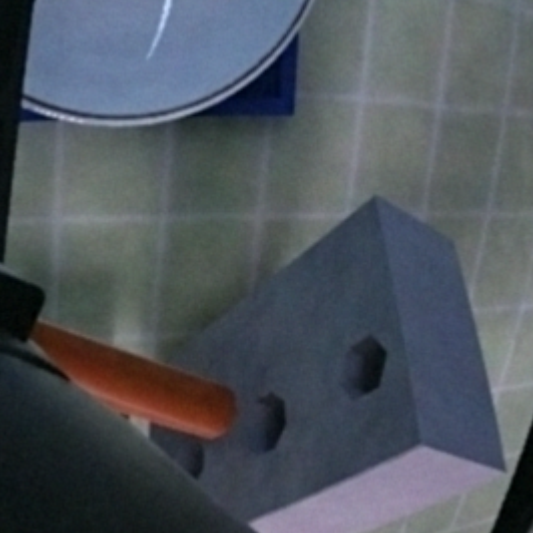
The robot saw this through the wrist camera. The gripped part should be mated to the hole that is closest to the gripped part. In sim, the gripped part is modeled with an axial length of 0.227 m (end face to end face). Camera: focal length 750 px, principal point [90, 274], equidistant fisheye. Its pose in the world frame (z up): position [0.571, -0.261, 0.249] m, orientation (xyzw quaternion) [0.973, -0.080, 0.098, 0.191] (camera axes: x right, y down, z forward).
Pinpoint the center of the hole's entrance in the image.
[264, 424]

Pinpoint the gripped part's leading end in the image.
[217, 411]

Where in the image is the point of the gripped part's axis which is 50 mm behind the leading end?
[84, 368]

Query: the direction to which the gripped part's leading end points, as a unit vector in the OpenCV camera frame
[0.81, 0.33, 0.48]

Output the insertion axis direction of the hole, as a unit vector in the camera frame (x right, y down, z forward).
[0.87, 0.34, 0.35]

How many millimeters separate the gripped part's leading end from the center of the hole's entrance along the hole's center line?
9.4 mm

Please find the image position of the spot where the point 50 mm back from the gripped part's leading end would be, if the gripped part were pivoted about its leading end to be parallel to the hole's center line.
[73, 364]

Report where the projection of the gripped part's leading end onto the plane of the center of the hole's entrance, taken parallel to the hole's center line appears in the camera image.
[241, 418]

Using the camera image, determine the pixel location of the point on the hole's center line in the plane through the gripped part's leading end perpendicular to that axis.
[240, 416]

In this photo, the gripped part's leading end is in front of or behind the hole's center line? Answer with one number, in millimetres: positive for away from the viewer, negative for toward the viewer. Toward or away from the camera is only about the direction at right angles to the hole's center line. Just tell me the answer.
12.6

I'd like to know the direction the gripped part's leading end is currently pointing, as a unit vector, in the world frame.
[0.80, -0.59, -0.14]

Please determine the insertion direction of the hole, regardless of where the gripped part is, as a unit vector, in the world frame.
[0.84, -0.55, 0.00]

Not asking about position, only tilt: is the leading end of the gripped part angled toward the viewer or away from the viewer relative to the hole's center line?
Away

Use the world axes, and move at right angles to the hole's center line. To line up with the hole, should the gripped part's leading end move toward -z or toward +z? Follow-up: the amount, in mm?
+z, 11.4 mm

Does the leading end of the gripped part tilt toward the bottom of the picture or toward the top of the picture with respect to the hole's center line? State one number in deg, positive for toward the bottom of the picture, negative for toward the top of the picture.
0
